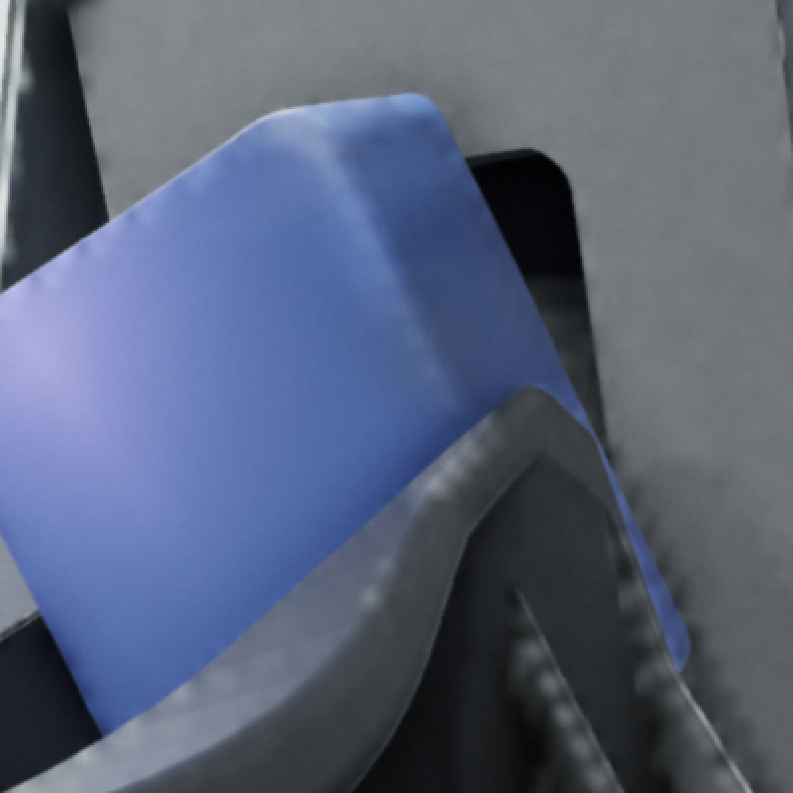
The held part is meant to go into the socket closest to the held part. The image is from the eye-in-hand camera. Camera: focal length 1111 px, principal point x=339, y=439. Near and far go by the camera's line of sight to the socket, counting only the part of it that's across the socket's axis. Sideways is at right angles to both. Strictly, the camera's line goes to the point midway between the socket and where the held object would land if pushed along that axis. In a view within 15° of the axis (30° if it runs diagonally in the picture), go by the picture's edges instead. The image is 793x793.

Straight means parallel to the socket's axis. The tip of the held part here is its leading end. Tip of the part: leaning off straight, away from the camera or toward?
Toward
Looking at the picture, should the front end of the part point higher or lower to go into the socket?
lower
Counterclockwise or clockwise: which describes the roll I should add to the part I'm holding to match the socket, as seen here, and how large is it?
Clockwise, 16°.
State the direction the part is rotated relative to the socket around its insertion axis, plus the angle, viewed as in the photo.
counterclockwise, 16°
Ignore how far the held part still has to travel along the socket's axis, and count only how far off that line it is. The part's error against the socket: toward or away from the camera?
Toward
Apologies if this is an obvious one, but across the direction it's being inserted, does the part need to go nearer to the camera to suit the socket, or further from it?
further
